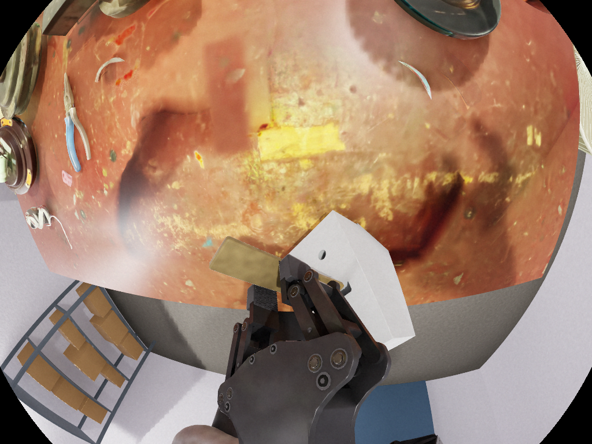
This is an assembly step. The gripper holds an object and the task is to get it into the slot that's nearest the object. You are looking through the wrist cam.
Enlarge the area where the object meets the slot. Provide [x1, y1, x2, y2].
[220, 180, 380, 340]
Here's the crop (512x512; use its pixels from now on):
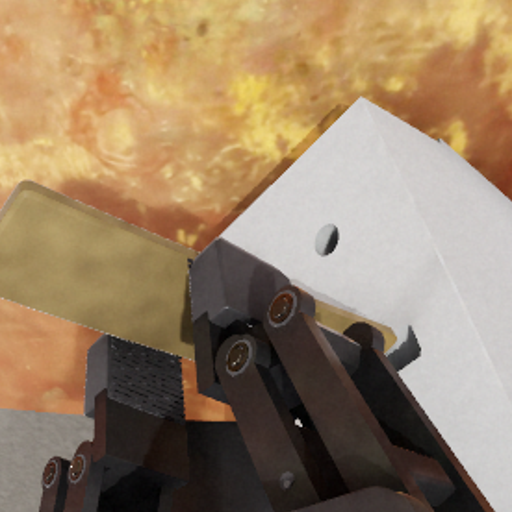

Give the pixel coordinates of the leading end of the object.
(365, 364)

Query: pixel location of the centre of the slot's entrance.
(374, 368)

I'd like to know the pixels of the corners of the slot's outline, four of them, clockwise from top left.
(329, 380), (409, 321), (423, 354), (339, 412)

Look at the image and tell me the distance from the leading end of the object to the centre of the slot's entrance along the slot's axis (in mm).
1 mm

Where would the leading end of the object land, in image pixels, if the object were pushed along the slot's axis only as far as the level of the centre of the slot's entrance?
(369, 365)

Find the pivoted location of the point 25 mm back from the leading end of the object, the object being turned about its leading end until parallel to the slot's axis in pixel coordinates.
(290, 348)

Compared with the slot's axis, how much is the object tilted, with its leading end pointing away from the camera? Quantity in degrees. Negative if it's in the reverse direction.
0

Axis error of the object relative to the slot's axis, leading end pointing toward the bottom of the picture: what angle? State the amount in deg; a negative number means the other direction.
+3

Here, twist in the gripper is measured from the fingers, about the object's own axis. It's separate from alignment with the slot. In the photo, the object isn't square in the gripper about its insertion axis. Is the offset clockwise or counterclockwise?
Counterclockwise

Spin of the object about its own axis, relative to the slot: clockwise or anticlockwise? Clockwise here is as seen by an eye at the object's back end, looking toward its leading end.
anticlockwise

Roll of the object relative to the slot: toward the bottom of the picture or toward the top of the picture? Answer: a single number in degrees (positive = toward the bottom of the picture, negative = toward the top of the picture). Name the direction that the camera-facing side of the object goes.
-11

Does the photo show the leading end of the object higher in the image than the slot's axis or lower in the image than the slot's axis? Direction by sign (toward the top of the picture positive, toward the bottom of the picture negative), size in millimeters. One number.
0

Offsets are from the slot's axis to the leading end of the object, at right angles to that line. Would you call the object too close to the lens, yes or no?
No
